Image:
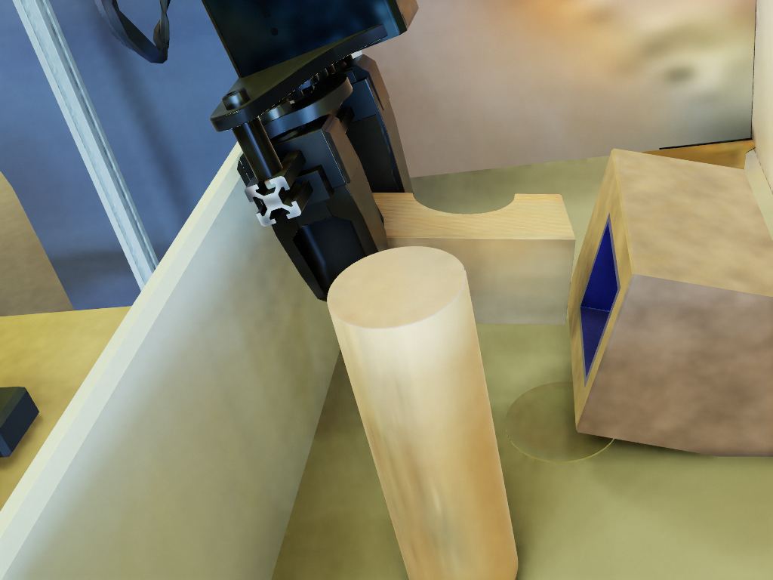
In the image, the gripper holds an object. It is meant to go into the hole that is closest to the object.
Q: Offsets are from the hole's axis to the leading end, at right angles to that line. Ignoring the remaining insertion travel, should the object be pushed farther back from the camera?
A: No.

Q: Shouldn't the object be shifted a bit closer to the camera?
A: Yes

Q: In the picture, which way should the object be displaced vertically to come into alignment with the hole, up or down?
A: Down

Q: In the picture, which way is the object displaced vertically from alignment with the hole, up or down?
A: Up

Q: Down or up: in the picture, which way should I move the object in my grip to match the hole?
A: down

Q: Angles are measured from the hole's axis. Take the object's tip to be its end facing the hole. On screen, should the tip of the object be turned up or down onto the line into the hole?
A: down
